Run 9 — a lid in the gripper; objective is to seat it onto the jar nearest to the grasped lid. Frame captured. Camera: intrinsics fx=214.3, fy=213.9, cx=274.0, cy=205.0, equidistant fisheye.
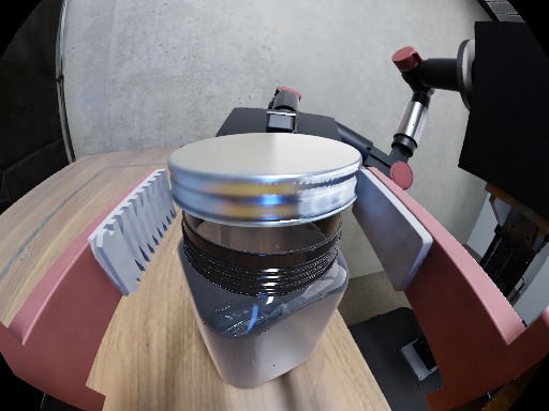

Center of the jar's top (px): (263, 202)
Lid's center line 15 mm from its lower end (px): (264, 146)
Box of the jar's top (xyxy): [181, 175, 342, 255]
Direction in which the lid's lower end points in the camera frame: [0.00, 0.89, 0.46]
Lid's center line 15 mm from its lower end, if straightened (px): (267, 146)
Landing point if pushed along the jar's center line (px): (263, 202)
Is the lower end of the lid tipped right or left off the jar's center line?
Right
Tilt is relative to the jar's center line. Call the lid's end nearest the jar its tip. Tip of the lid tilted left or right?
Right
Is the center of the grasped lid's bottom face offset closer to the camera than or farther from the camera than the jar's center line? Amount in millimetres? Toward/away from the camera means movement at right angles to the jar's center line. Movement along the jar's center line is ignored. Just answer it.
Closer, 0.2 mm
